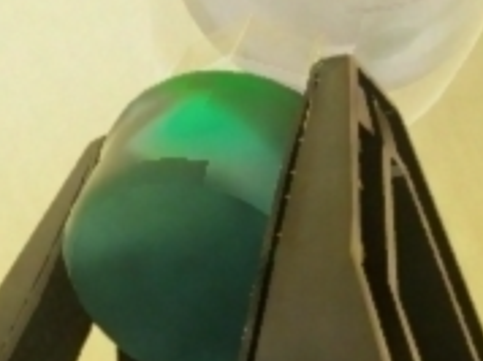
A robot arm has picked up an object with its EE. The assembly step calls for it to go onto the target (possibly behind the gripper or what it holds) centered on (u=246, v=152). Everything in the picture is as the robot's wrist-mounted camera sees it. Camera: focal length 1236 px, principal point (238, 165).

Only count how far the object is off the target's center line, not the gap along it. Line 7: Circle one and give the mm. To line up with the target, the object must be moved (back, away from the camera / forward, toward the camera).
Forward, toward the camera, 2.4 mm
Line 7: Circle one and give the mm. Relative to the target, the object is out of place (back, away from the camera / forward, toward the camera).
Back, away from the camera, 2.4 mm
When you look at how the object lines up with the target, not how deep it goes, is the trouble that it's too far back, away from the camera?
Yes
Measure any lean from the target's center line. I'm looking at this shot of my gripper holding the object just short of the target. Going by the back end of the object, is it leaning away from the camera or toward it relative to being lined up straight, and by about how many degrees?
Away from the camera, 8.3°
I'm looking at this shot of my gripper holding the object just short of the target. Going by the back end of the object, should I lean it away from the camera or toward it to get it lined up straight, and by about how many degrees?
Toward the camera, 8.3°
